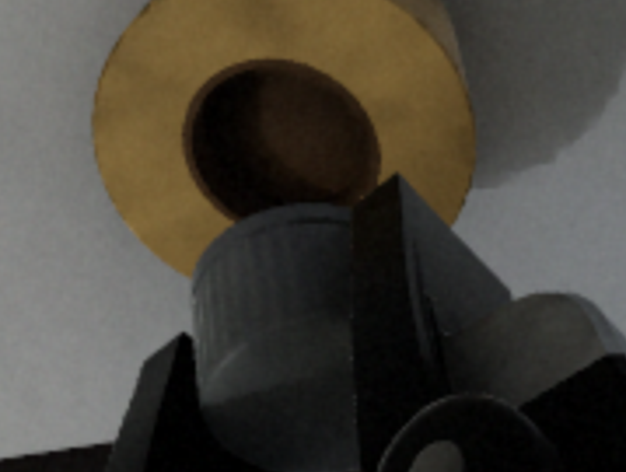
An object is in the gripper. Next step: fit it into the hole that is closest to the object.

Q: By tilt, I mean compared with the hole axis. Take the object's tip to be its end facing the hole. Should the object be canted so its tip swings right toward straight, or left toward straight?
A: Right
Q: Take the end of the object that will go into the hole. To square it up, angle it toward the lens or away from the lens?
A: Away from the lens
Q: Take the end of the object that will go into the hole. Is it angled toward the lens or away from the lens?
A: Toward the lens
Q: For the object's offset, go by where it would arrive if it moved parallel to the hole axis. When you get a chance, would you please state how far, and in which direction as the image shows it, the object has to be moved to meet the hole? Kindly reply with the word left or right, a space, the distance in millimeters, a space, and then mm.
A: left 7 mm
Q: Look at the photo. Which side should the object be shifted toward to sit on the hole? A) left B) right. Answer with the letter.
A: A
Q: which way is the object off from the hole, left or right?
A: right
